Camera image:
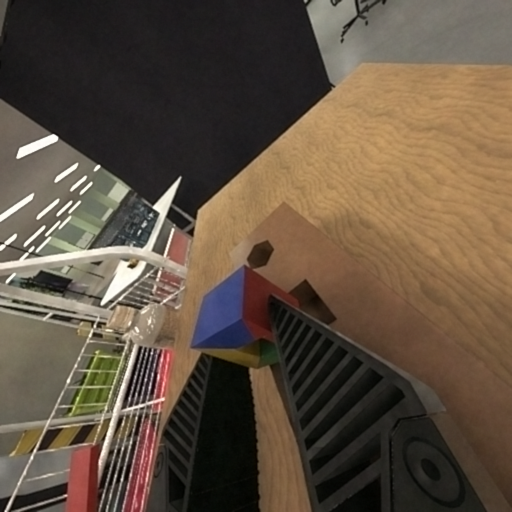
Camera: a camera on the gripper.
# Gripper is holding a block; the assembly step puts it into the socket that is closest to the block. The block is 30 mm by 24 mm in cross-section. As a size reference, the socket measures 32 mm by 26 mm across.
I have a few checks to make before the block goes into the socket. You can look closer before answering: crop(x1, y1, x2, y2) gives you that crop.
crop(180, 220, 370, 410)
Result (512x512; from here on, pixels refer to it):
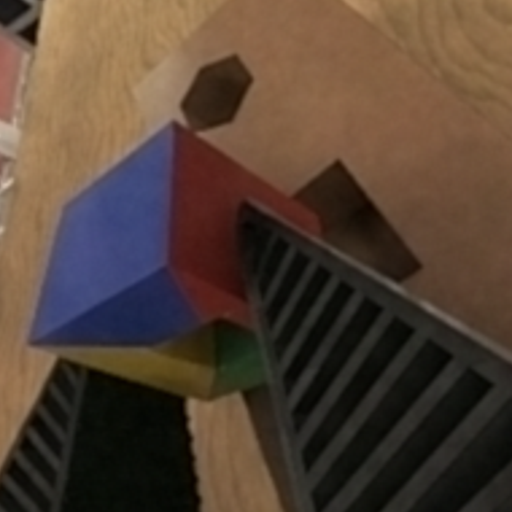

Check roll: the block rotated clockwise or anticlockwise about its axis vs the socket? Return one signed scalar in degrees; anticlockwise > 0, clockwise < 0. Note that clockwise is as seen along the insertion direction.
-15

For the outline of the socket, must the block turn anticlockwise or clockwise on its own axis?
anticlockwise

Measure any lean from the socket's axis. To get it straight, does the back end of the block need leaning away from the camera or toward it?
Toward the camera

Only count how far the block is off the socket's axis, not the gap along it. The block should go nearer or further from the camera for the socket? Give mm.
Nearer, 2.7 mm.

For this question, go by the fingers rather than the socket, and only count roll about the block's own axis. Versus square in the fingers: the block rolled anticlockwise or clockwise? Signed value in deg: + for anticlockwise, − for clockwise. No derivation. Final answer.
-1

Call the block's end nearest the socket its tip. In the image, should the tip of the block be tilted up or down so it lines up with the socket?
up

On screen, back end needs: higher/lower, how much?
Lower, 3°

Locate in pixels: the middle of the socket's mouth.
(309, 257)

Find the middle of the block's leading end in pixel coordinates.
(264, 307)

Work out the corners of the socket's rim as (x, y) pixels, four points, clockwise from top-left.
(223, 250), (338, 157), (424, 267), (275, 372)

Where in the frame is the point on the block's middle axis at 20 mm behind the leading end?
(182, 267)

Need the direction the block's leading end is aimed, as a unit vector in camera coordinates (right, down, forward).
[0.71, 0.53, 0.46]

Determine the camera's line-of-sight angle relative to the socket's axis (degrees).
30

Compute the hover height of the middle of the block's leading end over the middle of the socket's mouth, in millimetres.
4.7

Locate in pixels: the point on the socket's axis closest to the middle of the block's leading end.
(297, 250)

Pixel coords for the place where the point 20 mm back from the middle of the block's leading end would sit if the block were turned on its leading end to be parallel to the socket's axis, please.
(194, 283)

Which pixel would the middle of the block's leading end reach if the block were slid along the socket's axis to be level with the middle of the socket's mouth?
(277, 311)
